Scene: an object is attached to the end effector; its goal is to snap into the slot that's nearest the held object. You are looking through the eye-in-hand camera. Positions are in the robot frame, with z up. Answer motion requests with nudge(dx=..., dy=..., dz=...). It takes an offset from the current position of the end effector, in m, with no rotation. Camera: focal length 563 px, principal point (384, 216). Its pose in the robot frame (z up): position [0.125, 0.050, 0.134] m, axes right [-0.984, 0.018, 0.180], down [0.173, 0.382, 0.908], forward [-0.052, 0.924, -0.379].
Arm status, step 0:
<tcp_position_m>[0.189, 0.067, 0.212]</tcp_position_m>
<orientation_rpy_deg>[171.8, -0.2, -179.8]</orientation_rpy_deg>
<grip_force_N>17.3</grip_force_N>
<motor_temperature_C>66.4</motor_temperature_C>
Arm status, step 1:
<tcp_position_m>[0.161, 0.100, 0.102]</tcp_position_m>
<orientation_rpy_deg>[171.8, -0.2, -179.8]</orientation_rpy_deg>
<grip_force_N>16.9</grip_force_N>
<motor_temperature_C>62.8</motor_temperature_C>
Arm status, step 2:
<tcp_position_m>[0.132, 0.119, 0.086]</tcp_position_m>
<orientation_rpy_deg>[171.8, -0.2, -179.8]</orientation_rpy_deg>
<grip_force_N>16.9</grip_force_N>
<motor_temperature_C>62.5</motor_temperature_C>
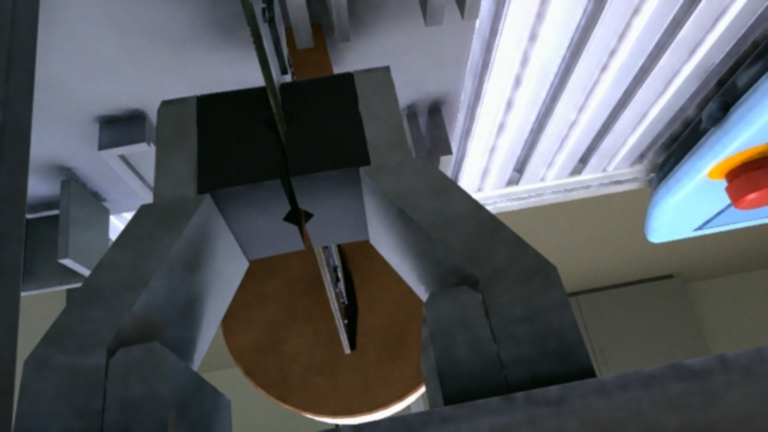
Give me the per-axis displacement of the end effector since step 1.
[-0.029, 0.019, -0.016]

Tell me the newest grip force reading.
16.9 N

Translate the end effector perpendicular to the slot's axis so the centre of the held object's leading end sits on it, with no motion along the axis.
nudge(dx=0.000, dy=0.000, dz=-0.004)
